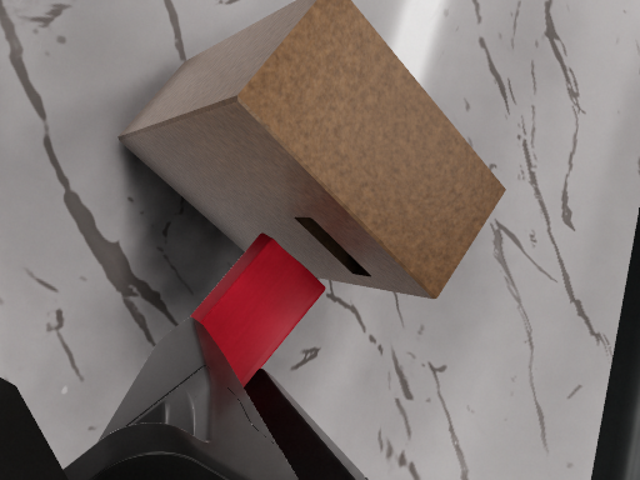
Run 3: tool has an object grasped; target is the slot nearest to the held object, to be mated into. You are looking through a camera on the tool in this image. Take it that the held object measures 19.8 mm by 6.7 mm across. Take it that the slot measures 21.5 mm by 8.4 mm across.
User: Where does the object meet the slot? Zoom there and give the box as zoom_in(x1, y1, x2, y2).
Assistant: zoom_in(160, 160, 410, 410)
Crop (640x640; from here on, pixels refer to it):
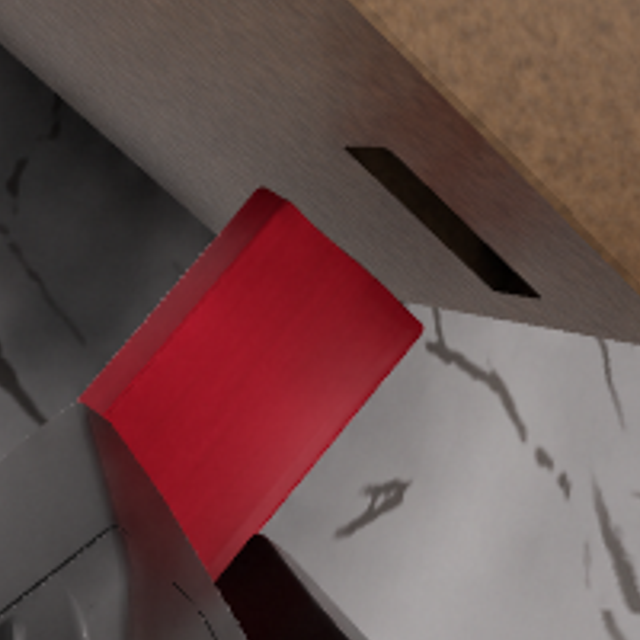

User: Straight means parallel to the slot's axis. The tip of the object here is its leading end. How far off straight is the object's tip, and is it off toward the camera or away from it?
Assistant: 10°, toward the camera

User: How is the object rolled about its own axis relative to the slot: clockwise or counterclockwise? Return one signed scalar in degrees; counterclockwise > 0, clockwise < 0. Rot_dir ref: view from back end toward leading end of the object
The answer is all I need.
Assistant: -4

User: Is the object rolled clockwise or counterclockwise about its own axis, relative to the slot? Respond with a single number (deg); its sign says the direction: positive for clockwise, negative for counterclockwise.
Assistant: 4

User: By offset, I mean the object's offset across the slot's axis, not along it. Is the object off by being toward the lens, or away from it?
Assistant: Away from the lens, 5 mm.

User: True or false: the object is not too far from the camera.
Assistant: False

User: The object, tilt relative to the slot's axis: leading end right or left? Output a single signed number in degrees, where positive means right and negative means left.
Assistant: 4

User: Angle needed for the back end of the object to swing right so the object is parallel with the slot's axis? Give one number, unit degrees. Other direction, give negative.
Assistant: 4

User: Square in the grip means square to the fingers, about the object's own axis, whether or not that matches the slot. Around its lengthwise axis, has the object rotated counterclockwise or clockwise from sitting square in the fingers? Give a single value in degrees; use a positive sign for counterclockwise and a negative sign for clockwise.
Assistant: 2

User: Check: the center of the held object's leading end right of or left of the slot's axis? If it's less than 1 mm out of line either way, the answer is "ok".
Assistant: Left

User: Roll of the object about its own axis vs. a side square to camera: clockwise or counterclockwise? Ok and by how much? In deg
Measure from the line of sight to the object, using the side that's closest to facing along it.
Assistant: Clockwise, 29 degrees

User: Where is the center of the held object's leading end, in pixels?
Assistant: (346, 255)

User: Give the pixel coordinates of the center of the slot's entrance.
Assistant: (443, 223)

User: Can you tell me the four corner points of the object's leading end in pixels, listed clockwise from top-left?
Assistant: (260, 181), (288, 197), (430, 327), (398, 307)

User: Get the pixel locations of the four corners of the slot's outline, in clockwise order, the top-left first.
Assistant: (341, 145), (387, 147), (544, 300), (493, 291)

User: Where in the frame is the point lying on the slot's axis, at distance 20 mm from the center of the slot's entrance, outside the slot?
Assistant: (315, 403)

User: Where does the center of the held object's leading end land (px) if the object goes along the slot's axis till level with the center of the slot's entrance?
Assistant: (386, 200)

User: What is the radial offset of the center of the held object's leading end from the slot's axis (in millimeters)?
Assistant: 7 mm
